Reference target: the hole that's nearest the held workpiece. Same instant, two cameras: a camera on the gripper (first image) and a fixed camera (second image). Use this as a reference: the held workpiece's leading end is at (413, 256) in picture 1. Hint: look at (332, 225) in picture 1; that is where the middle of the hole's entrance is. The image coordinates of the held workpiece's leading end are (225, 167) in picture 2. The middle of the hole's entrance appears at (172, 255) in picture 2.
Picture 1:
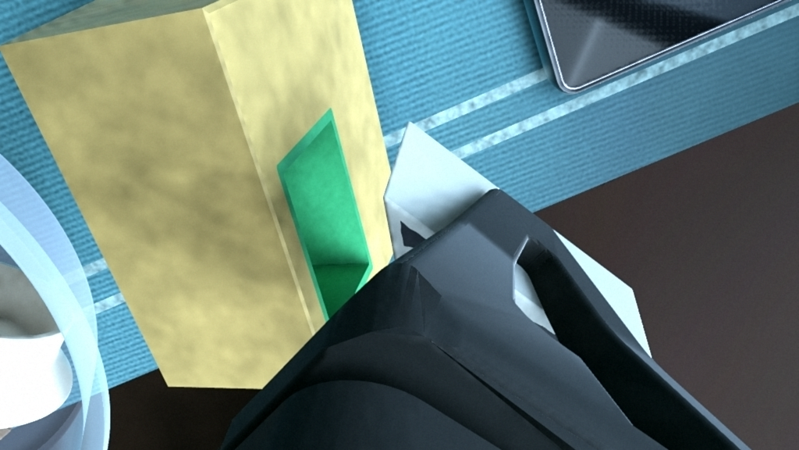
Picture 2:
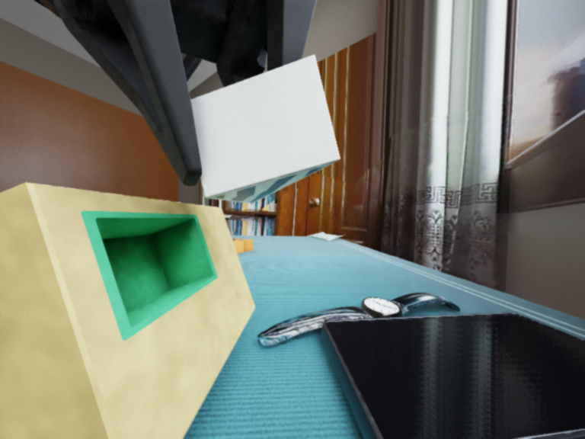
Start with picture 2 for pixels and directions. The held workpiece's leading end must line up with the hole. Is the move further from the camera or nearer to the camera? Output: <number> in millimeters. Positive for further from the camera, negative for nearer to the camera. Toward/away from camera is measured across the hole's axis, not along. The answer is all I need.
-14.0

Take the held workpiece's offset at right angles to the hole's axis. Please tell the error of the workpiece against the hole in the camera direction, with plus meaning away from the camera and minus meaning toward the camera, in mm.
+14.0 mm

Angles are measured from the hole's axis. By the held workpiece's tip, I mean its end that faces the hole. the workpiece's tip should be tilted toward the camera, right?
yes

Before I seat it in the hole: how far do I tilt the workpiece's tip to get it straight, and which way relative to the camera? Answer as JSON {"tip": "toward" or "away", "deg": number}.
{"tip": "toward", "deg": 4}

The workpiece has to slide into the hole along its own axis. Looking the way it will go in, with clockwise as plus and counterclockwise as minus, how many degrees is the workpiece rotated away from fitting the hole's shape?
-2°

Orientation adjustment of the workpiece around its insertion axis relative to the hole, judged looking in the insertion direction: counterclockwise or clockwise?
clockwise
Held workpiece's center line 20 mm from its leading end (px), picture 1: (526, 251)
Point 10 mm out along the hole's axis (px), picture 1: (372, 223)
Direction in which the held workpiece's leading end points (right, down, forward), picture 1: [-0.98, 0.05, 0.20]
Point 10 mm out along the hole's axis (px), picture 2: (197, 247)
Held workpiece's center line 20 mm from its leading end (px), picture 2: (272, 153)
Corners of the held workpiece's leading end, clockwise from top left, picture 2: (179, 102), (237, 149), (251, 204), (204, 198)
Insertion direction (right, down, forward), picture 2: [-0.94, 0.33, 0.07]
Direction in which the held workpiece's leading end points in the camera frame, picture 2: [-0.96, 0.24, 0.12]
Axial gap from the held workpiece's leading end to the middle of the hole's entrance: 27.3 mm
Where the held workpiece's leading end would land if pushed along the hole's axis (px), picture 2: (165, 190)
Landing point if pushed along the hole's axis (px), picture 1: (277, 262)
